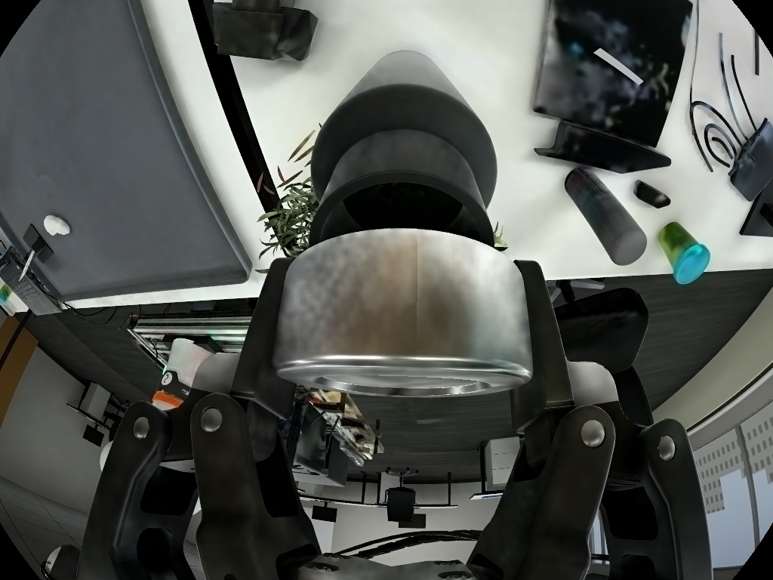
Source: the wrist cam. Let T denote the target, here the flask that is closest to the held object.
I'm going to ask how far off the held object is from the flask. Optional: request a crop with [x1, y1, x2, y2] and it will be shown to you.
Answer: [210, 160, 580, 530]
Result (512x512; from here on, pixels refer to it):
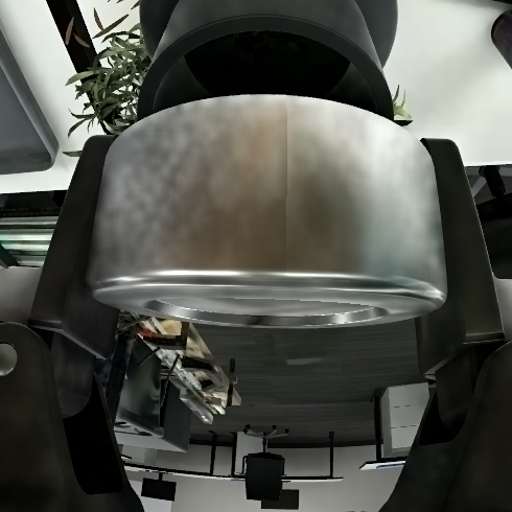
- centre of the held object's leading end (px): [269, 186]
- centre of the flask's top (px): [264, 133]
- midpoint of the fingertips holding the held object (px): [272, 152]
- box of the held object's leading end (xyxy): [106, 90, 433, 233]
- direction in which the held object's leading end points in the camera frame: [0.05, -0.91, 0.40]
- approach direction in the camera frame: [0.06, -0.74, 0.67]
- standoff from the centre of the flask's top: 10 mm
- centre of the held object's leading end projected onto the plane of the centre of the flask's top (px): [270, 145]
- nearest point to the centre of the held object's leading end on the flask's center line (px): [262, 174]
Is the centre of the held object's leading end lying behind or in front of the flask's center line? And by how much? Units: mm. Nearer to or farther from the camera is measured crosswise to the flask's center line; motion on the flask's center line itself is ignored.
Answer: 3 mm behind
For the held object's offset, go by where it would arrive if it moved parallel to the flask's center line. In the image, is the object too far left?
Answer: No
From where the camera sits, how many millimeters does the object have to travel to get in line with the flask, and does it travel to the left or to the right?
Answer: 1 mm, to the left
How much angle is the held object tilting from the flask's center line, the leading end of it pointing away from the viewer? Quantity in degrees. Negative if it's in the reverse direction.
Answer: -19
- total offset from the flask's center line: 3 mm
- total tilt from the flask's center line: 19°
